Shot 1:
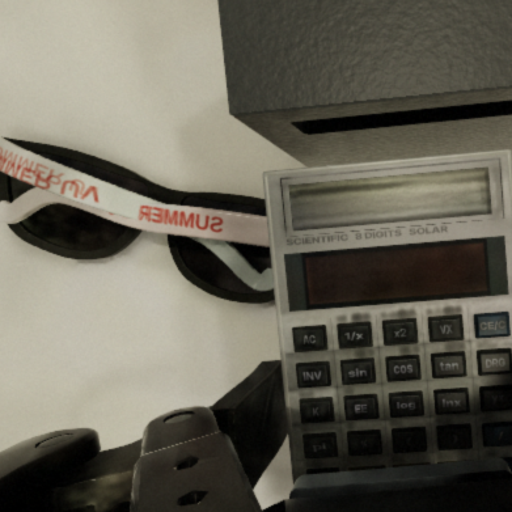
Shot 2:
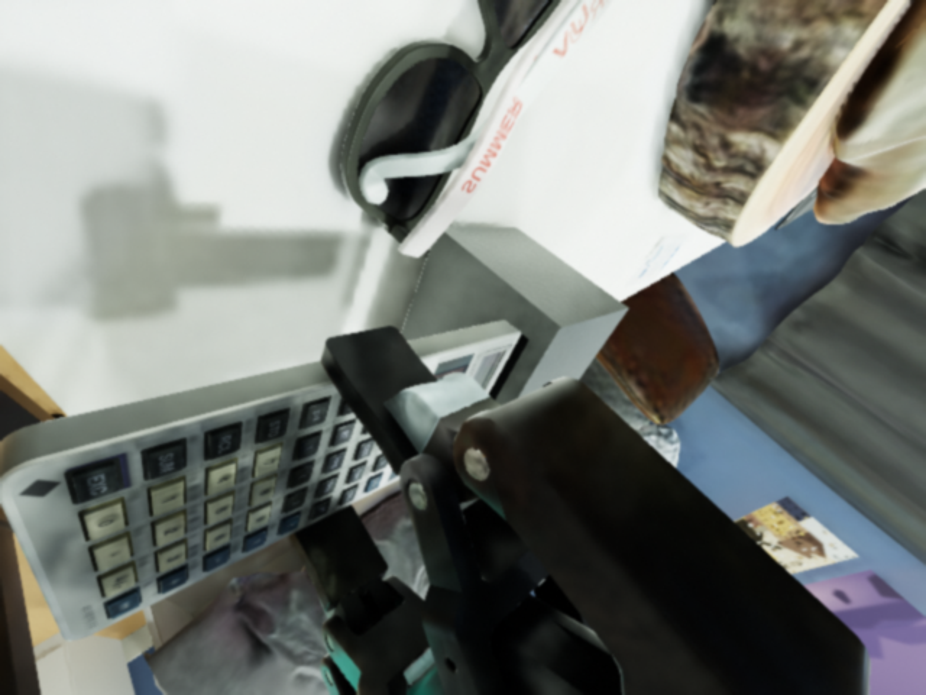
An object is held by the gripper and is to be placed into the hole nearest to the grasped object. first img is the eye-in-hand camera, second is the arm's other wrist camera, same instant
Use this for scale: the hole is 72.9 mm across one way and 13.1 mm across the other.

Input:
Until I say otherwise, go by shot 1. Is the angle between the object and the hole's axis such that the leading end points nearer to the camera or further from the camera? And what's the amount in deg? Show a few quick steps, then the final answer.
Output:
Leading end at (386, 163)
50 mm back along its center line: (401, 333)
If it were straight, that would be at (401, 332)
The difference has a component of 0.2 px nearer to the camera
At about 0.78 px/mm, that's 0.2 / 0.78 = 0.3 mm
Its tail end leans asin(0.3 / 50) = 0° that way
Answer: 0°

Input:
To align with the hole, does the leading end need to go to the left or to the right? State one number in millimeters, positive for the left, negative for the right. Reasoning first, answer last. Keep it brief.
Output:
Leading end at (386, 163), hole at (416, 117)
Gap along the axis ≈ 13.7 mm
Pushed straight in, it lands at (382, 116)
Its miss has a component of 33.8 px to the left
Scale that way ≈ 3.39 px/mm
Offset = 33.8 / 3.39 = 10.0 mm
Answer: -10.0

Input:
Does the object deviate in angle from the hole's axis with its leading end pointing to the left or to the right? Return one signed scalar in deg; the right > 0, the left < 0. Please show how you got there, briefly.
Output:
Leading end at (386, 163)
50 mm back along its center line: (401, 333)
If it were straight, that would be at (401, 332)
The difference has a component of 0.4 px to the left
At about 3.37 px/mm, that's 0.4 / 3.37 = 0.1 mm
Its tail end leans asin(0.1 / 50) = 0° that way
Answer: 0

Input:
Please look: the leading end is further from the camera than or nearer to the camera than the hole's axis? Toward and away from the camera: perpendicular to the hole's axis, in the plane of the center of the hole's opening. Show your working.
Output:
Shot 1: leading end at (386, 163), hole at (416, 117)
Shot 2: leading end at (478, 390), hole at (484, 391)
Let g be the gap along the axis, d the offset away from shot 1's camera, and s the offset to the right in shot 1
s ≈ -10.0 mm
In shot 1 it looks 11.7 mm out along the axis: 0.95 g + 0.31 d + 0.01 s = 11.7
In shot 2 it looks -1.5 mm across the axis (down is positive): -0.87 d + 0.49 s = -1.5
Solving: g = 13.7 mm, d = -3.9 mm
Answer: nearer

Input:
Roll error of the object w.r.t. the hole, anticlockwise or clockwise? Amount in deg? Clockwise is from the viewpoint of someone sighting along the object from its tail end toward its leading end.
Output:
0°
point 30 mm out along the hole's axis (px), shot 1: (425, 217)
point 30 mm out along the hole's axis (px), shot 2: (437, 410)
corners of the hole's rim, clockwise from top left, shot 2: (507, 320), (529, 340), (466, 451), (450, 432)
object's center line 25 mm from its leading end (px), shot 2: (434, 407)
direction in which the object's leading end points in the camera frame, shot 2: [0.69, -0.19, 0.70]
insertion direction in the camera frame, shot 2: [0.69, -0.19, 0.69]
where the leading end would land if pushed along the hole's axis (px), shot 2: (499, 382)

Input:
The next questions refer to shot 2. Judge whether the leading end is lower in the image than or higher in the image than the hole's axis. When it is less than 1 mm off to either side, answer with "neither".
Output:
higher

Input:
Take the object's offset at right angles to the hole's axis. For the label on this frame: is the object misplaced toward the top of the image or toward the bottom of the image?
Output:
Top

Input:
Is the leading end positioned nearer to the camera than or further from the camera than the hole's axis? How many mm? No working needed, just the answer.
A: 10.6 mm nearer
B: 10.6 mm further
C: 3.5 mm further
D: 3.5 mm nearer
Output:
A
